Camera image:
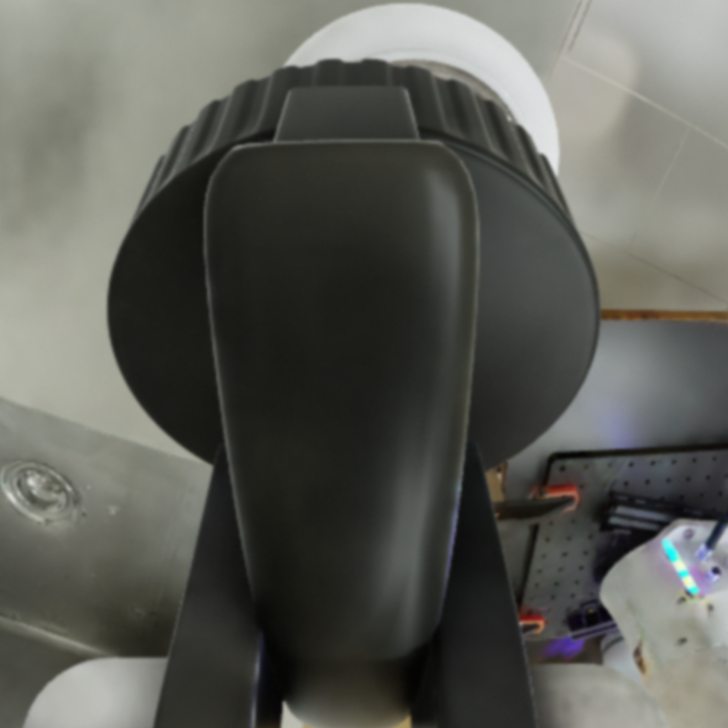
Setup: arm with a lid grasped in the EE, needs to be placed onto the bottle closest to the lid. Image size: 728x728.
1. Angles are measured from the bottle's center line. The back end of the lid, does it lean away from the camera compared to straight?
Yes
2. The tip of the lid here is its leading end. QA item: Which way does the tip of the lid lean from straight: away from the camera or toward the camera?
The tip leans 13° toward the camera.
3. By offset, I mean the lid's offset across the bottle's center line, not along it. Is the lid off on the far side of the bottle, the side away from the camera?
No
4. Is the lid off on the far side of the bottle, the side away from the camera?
No
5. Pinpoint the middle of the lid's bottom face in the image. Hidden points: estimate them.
[353, 266]
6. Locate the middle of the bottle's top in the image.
[419, 190]
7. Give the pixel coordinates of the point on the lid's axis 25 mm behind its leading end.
[352, 378]
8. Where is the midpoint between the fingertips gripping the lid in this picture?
[351, 509]
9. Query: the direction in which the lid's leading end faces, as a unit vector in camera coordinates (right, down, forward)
[0.05, -0.71, 0.71]
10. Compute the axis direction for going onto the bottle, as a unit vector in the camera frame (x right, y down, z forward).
[0.07, -0.53, 0.85]
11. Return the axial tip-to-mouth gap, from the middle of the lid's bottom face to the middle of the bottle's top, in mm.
56.9
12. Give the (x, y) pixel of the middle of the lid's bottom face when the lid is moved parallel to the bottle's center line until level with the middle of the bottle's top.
[357, 176]
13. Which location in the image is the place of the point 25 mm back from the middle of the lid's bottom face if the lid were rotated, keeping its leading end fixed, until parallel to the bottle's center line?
[350, 343]
